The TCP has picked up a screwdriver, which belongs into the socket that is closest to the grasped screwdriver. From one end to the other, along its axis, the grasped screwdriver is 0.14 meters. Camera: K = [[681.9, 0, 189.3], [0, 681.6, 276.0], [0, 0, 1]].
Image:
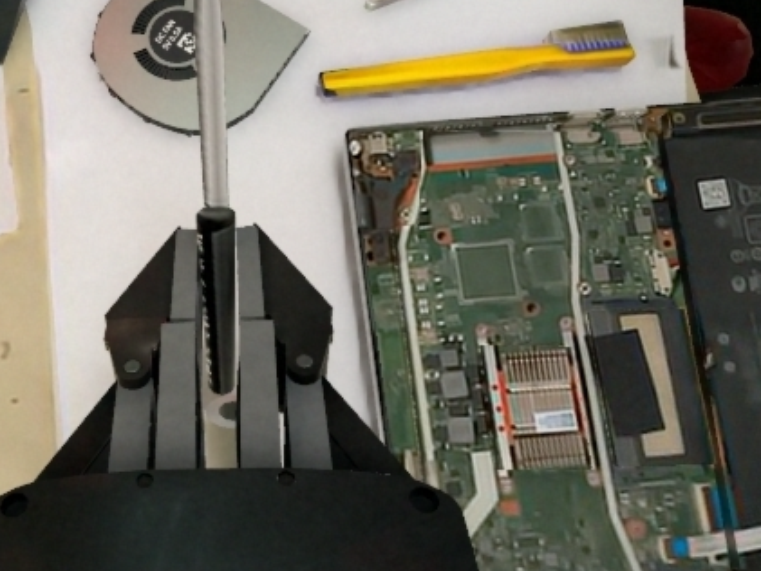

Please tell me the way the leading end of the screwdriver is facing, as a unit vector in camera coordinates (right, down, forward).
[0.06, 0.75, 0.66]
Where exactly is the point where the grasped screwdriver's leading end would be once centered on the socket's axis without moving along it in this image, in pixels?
[232, 378]
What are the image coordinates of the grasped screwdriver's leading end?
[221, 382]
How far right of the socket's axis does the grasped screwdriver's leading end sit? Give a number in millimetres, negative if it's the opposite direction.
-4.0
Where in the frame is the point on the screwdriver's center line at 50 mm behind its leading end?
[216, 271]
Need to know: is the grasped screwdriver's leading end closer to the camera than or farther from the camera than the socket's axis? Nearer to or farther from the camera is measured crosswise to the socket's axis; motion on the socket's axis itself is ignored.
Closer
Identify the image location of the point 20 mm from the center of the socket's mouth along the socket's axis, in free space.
[232, 361]
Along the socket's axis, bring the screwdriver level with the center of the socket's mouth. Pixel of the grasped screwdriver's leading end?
[222, 415]
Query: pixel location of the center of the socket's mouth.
[233, 410]
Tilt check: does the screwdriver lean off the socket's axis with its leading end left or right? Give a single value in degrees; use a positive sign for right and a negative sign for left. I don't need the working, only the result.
0
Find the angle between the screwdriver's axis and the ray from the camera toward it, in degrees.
40°
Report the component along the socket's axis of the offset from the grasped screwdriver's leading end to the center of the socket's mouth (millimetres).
13.2 mm
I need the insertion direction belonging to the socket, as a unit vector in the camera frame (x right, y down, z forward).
[0.05, 0.92, 0.39]
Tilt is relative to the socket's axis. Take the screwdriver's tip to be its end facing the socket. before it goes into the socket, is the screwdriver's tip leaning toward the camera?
no
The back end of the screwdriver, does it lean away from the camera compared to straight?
No
